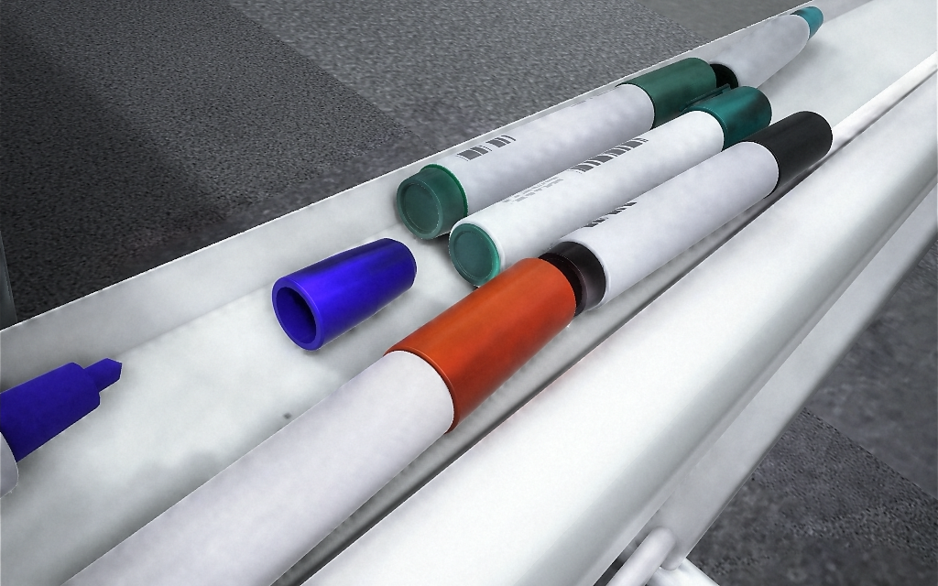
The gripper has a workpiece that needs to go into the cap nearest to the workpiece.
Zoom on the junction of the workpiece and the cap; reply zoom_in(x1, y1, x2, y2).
zoom_in(0, 126, 460, 586)
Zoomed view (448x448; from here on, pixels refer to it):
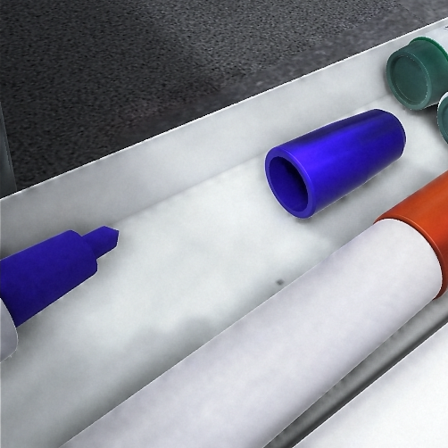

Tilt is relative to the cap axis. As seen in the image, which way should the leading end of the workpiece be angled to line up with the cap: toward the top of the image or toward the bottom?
bottom

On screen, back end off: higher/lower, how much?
Lower, 4°

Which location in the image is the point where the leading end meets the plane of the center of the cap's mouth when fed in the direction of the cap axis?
x=283, y=152

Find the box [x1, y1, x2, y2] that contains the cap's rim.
[269, 156, 308, 211]

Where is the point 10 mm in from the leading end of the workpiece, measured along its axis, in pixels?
x=62, y=262

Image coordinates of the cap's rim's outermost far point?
x=274, y=190

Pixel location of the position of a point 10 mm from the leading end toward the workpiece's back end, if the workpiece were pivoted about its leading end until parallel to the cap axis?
x=58, y=260

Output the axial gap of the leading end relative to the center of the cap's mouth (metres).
0.0333

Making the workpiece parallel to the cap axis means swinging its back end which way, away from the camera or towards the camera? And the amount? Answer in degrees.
8° away

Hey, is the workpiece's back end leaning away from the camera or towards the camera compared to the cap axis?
Towards

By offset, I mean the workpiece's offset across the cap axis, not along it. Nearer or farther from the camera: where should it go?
farther

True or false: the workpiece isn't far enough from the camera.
True
